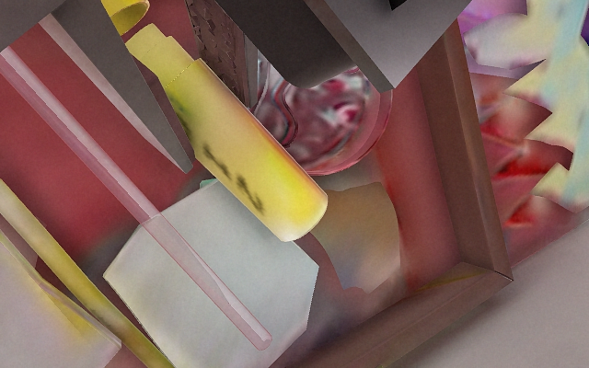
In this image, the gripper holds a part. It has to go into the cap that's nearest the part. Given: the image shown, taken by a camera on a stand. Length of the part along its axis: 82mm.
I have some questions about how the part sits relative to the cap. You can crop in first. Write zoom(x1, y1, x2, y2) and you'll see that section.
zoom(40, 0, 330, 290)
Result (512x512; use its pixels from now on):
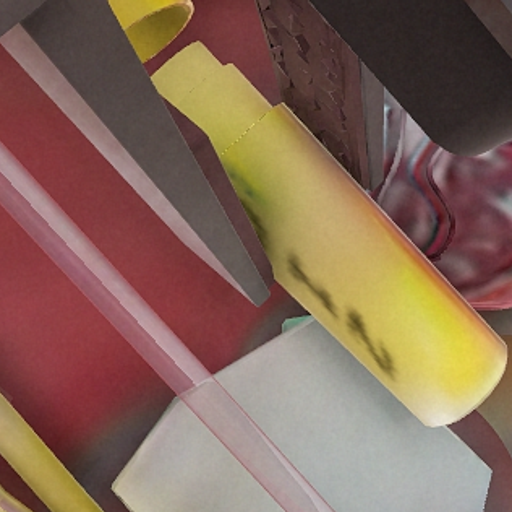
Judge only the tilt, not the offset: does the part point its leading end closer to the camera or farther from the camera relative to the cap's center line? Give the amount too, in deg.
4° closer
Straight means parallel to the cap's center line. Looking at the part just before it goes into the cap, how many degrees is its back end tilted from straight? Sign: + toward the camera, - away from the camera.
-4°
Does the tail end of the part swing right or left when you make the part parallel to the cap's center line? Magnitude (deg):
6° left
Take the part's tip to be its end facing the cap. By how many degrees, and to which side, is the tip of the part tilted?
6° to the left
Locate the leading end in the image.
(164, 75)
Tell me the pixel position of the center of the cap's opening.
(136, 45)
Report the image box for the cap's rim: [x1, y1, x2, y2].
[84, 6, 186, 83]
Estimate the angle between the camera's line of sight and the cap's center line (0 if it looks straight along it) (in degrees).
75
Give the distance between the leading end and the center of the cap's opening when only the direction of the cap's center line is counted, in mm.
6.5
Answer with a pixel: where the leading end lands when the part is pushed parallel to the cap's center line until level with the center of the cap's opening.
(139, 43)
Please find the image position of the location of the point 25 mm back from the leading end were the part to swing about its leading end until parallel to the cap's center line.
(257, 192)
